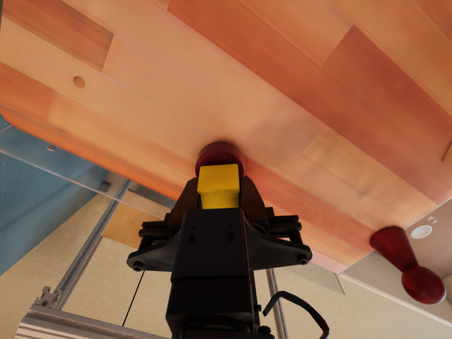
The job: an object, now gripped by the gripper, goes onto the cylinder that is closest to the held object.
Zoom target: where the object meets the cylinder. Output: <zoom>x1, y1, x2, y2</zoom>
<zoom>160, 110, 260, 210</zoom>
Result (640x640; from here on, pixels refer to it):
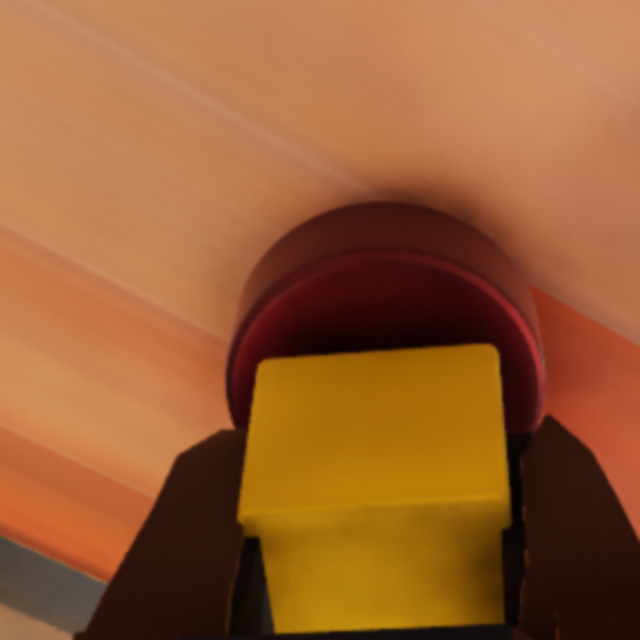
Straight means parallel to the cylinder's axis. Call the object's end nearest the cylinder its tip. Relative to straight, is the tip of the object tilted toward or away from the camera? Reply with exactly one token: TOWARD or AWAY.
TOWARD
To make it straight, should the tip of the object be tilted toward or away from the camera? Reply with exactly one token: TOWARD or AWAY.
AWAY
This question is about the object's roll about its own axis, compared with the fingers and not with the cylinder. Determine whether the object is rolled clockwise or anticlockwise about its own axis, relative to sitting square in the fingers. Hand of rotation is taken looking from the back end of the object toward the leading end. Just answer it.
anticlockwise
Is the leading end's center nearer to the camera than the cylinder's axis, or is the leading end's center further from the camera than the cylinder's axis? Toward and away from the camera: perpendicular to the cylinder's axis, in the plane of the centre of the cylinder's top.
further
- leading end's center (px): (387, 437)
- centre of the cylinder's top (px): (385, 397)
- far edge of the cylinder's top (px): (383, 524)
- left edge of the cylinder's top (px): (225, 394)
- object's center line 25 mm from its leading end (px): (385, 576)
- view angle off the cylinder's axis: 33°
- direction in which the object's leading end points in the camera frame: [-0.01, -0.61, 0.79]
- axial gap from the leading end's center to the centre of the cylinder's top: 5 mm
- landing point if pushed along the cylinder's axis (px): (388, 417)
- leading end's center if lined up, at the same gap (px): (385, 417)
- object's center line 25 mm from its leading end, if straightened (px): (385, 560)
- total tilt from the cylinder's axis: 5°
